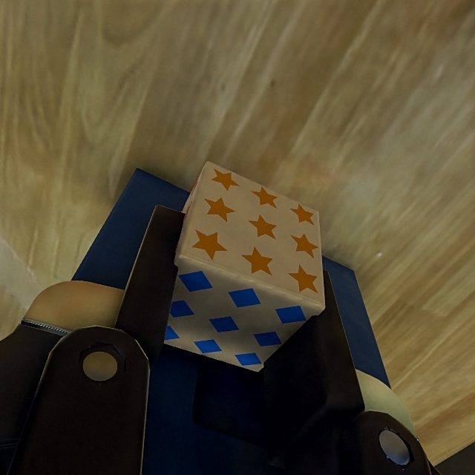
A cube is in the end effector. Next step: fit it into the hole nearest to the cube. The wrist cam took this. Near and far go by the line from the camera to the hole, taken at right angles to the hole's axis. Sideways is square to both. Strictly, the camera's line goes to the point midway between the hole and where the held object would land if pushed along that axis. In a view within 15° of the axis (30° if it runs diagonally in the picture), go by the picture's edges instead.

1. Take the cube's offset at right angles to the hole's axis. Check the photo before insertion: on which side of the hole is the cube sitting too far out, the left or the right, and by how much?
The left, 22.0 mm

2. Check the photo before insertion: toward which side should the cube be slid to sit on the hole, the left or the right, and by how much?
The right, 22.0 mm

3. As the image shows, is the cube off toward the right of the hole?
No

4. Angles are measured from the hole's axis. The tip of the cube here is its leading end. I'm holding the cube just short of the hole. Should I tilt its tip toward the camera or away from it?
Toward the camera.

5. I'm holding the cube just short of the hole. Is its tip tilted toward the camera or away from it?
Away from the camera.

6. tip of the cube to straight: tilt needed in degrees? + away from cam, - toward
-9°
